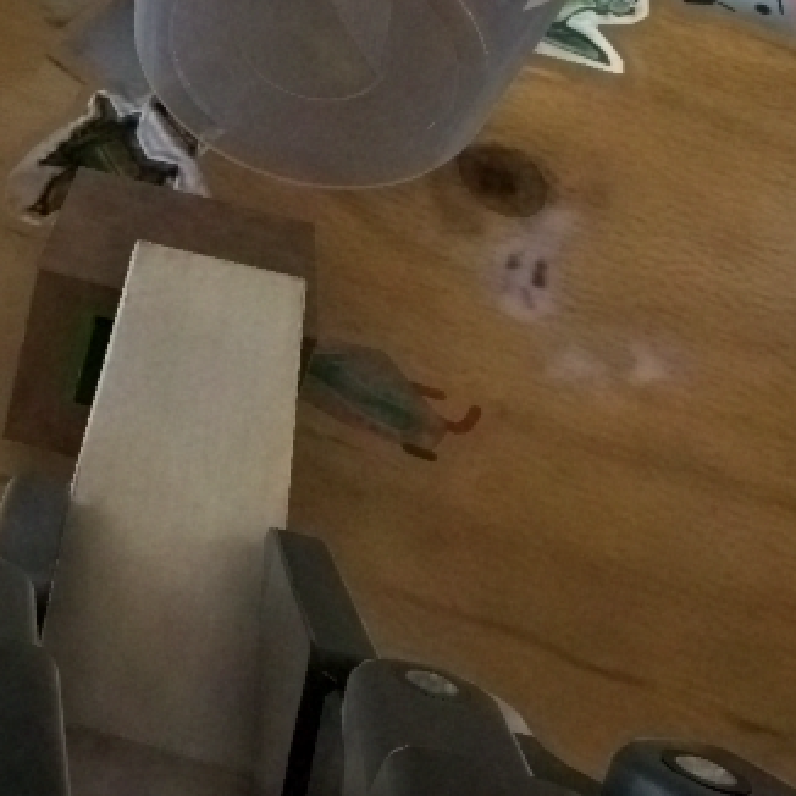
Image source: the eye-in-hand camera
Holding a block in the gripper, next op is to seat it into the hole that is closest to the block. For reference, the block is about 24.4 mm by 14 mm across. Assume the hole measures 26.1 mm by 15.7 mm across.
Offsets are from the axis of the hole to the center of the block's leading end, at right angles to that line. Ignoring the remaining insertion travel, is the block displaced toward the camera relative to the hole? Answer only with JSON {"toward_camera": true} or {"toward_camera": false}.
{"toward_camera": true}
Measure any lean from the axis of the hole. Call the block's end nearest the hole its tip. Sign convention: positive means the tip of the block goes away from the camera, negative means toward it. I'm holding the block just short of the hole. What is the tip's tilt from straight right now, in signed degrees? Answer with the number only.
-13
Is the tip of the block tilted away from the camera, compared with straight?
No
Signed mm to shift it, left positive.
5 mm
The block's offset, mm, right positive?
5 mm
